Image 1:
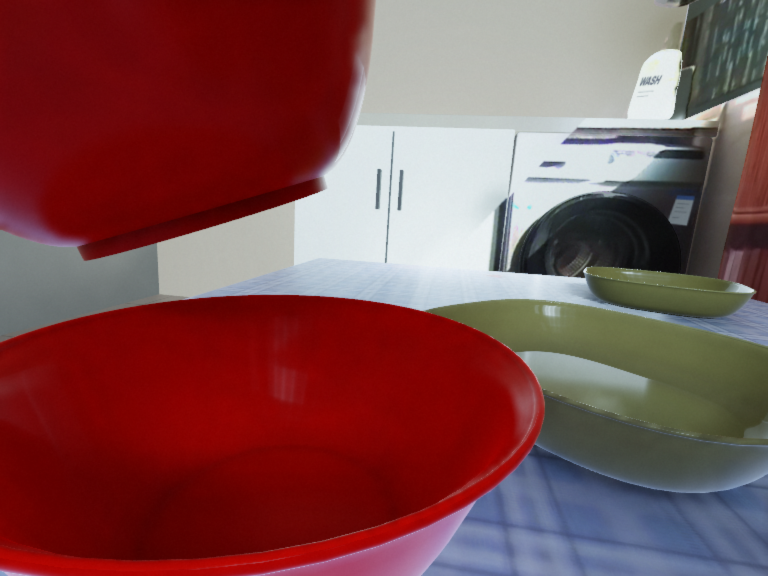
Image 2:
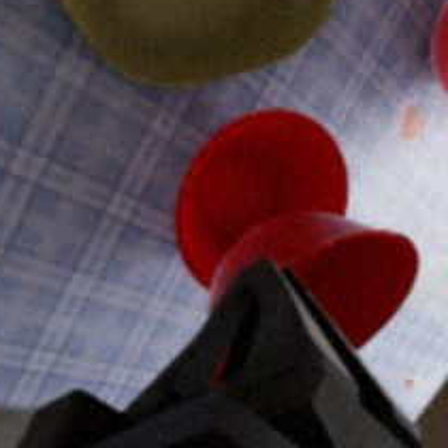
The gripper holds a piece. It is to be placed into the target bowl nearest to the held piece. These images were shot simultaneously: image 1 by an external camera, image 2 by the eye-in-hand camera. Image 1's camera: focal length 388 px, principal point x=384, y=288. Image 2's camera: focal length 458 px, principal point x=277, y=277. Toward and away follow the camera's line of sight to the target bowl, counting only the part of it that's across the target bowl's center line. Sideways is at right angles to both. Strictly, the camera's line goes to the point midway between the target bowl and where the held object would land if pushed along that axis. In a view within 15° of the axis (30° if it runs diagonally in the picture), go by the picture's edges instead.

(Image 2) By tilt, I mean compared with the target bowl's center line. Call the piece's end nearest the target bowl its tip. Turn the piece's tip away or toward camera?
away
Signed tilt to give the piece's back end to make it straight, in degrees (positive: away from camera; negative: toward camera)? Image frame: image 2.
-13°
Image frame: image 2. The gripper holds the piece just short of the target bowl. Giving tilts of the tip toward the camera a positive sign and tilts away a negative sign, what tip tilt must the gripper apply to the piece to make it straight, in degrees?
-13°
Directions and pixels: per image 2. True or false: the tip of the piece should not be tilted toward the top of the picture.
True
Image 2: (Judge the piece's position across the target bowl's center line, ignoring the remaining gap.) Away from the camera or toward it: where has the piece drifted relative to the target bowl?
Toward it
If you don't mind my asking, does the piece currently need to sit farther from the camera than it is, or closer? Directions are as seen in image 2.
farther
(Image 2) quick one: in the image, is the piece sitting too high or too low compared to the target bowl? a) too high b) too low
b
